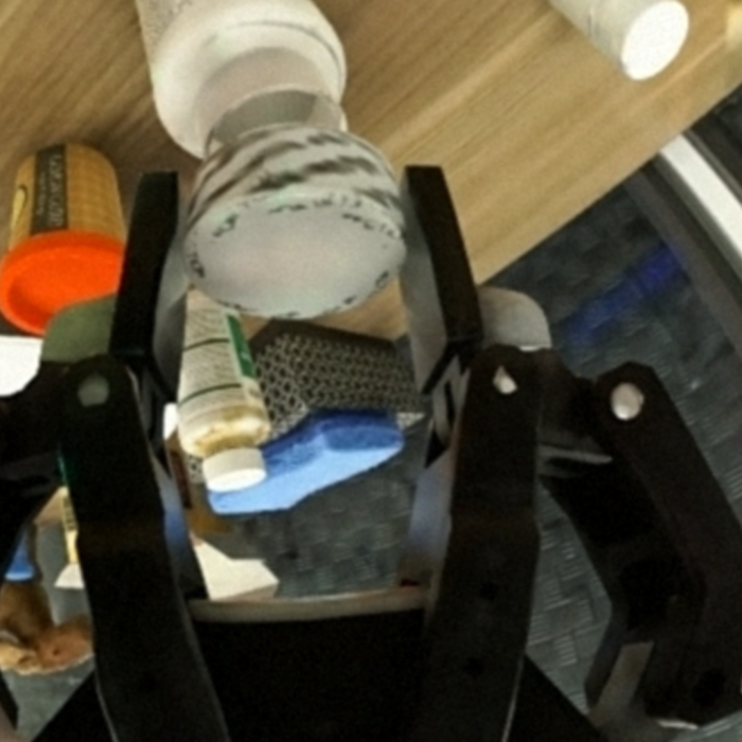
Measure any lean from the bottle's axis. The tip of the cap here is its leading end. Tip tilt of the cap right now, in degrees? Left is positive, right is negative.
-14°
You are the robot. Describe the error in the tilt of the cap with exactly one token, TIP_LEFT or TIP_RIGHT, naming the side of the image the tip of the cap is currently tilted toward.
TIP_RIGHT
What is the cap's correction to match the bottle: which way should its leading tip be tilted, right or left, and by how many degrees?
Left, 14 degrees
